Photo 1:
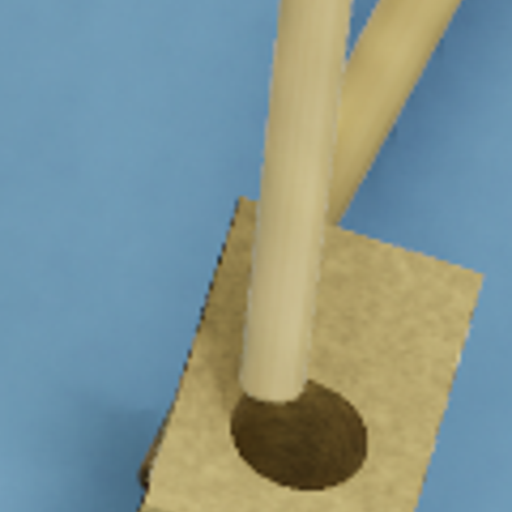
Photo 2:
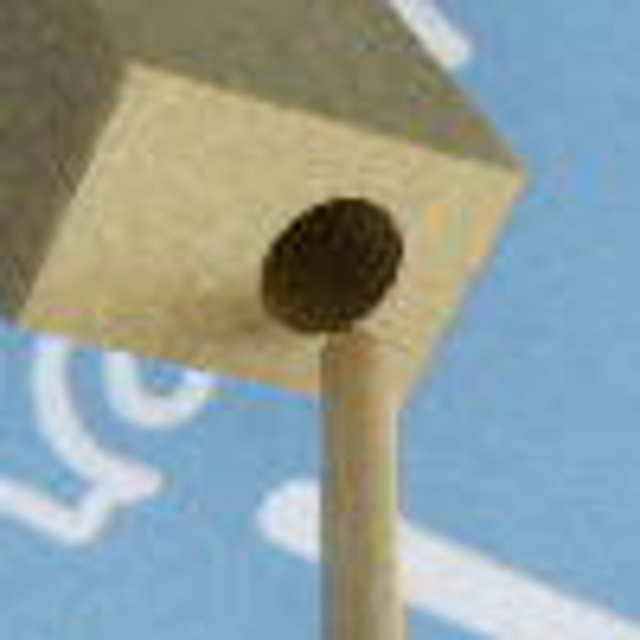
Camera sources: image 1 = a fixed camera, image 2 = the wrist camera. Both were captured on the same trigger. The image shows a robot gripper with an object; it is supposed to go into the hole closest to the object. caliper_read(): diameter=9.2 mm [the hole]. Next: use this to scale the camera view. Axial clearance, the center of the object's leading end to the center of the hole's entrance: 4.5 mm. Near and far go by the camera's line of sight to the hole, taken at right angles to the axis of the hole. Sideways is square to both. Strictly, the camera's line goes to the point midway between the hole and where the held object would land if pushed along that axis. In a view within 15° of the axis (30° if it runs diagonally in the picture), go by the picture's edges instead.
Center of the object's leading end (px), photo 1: (271, 390)
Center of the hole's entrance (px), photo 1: (299, 434)
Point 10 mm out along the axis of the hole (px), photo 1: (330, 341)
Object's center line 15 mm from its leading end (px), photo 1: (294, 188)
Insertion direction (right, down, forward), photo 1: [-0.17, 0.64, 0.75]
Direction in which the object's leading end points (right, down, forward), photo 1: [-0.08, 0.89, 0.45]
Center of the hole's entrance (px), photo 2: (331, 268)
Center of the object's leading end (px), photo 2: (355, 353)
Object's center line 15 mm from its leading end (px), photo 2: (358, 515)
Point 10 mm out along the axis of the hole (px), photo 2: (400, 365)
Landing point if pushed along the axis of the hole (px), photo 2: (325, 309)
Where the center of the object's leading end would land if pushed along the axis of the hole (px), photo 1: (257, 432)
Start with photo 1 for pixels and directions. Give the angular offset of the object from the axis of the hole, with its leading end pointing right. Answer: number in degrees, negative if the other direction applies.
10
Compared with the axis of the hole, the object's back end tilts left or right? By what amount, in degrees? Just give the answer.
Left, 10°
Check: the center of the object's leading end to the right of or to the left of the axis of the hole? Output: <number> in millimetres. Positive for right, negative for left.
-2.6
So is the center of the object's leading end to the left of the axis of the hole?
Yes
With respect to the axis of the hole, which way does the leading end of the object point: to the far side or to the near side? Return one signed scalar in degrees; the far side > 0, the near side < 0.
-21
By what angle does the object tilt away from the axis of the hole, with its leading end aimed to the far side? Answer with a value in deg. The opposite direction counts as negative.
-21
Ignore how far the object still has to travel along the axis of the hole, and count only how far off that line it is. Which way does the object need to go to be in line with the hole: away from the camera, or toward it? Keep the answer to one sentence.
It needs to go away from the camera.
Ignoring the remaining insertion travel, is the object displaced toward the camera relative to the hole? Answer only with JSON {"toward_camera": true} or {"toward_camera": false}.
{"toward_camera": true}
